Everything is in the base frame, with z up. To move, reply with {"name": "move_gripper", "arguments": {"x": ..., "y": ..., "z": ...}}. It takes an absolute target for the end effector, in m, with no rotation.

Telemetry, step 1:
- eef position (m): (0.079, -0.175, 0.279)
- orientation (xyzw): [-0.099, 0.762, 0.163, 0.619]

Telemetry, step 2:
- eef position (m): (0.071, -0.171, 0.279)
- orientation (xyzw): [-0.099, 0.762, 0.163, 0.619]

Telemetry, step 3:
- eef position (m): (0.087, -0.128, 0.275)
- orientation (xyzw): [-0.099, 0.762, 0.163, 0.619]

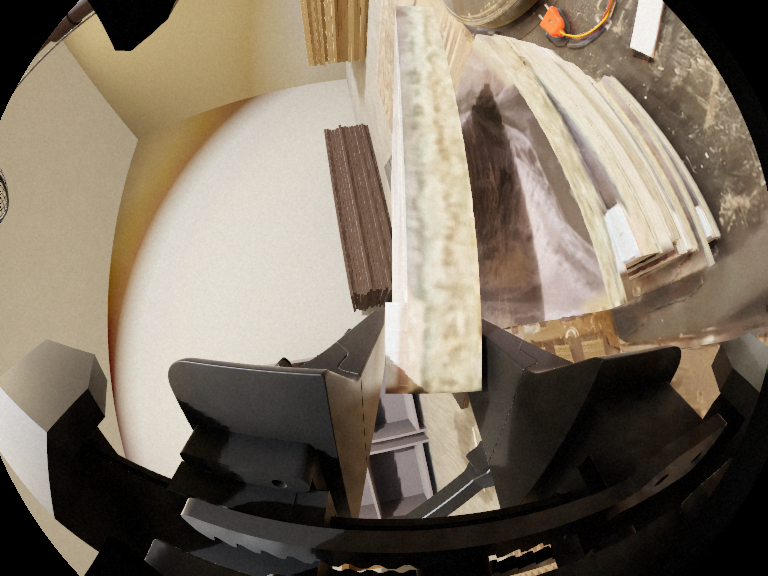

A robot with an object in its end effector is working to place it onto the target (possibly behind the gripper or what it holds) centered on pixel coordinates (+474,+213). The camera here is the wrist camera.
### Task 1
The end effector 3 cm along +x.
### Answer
{"name": "move_gripper", "arguments": {"x": 0.117, "y": -0.128, "z": 0.275}}
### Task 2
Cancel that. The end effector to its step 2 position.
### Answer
{"name": "move_gripper", "arguments": {"x": 0.071, "y": -0.171, "z": 0.279}}
